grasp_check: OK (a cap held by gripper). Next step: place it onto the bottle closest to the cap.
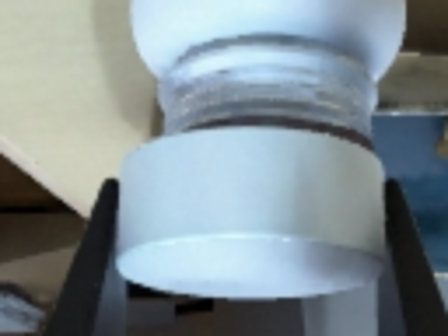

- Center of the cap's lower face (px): (251,172)
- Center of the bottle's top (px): (268,161)
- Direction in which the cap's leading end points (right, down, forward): [0.00, -0.91, 0.42]
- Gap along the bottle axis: 2.7 mm
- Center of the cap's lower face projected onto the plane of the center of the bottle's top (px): (252,157)
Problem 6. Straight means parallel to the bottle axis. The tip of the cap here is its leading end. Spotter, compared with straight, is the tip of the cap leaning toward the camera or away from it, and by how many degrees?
Toward the camera, 2°
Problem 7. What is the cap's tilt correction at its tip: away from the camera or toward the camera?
The tip needs 2° away from the camera.
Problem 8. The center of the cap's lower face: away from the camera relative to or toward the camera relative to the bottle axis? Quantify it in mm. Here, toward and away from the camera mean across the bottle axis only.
1.8 mm toward
